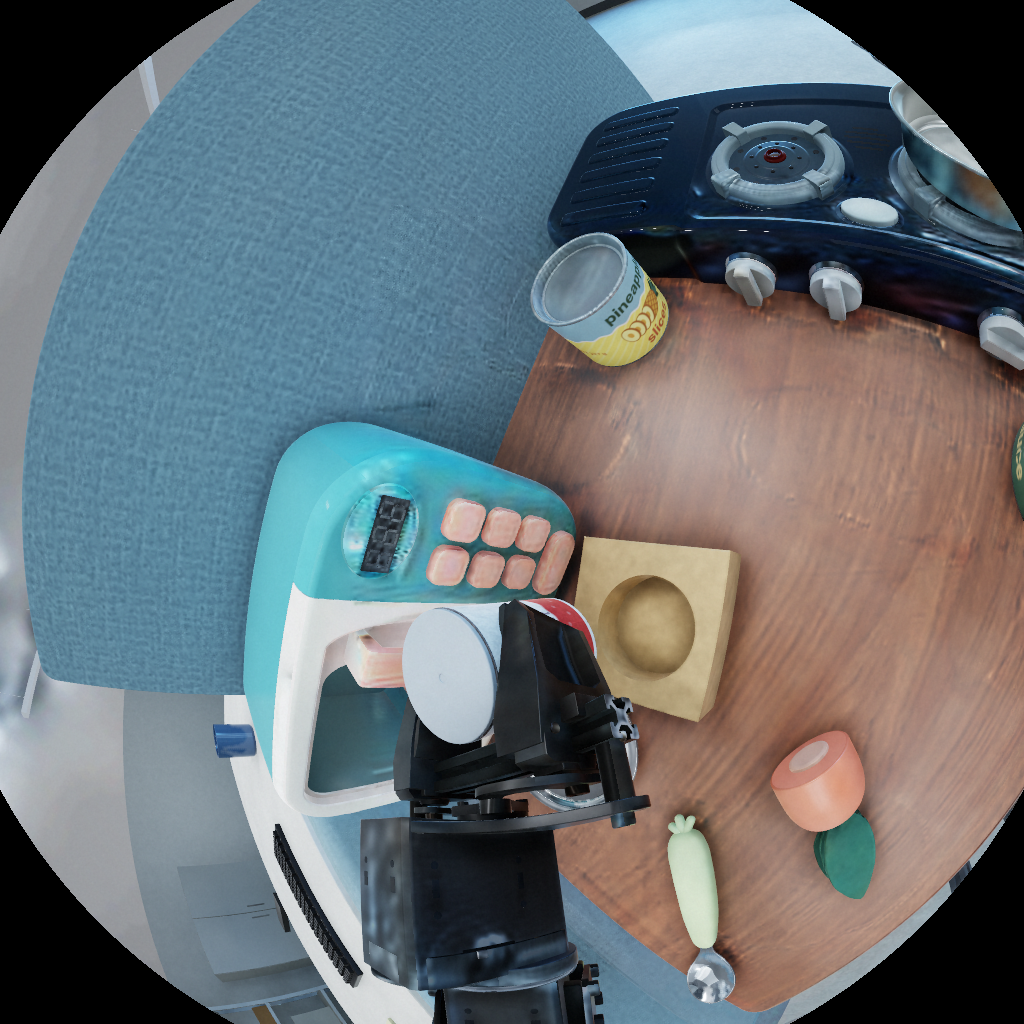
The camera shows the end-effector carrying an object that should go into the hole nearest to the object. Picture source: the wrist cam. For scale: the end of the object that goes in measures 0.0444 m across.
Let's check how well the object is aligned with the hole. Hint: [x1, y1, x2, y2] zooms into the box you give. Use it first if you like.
[390, 410, 780, 800]
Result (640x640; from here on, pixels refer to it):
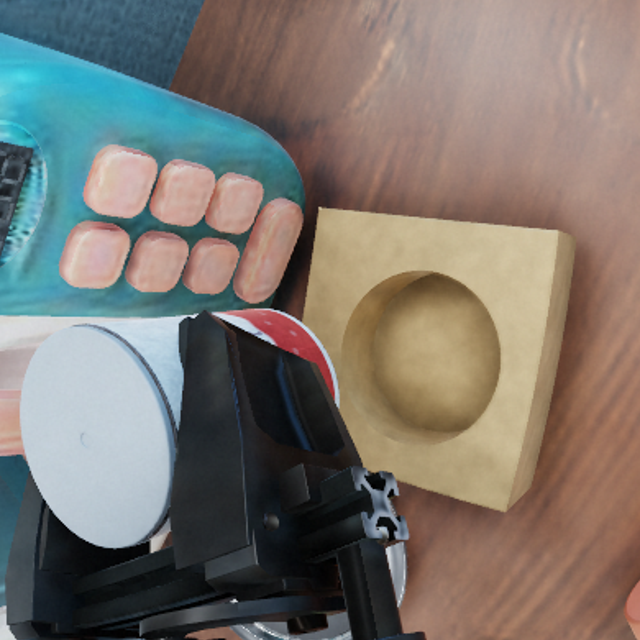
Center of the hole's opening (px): (416, 358)
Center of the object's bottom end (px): (266, 392)
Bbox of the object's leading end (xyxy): [200, 308, 341, 473]
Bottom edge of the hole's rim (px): (431, 444)
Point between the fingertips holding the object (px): (152, 391)
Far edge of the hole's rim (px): (342, 374)
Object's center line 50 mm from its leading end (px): (122, 431)
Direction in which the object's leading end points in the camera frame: [0.65, 0.10, 0.75]
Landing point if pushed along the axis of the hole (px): (337, 379)
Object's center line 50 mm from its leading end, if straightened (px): (115, 413)
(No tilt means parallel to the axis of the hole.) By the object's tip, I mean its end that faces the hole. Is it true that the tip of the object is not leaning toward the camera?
Yes
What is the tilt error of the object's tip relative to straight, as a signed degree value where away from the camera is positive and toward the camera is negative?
+2°
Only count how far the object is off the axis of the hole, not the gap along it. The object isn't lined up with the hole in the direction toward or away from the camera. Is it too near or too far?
Too far
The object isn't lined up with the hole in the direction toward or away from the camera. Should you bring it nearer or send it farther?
Nearer
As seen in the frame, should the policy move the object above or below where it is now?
Above
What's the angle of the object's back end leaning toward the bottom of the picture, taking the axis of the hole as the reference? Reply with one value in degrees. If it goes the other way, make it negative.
4
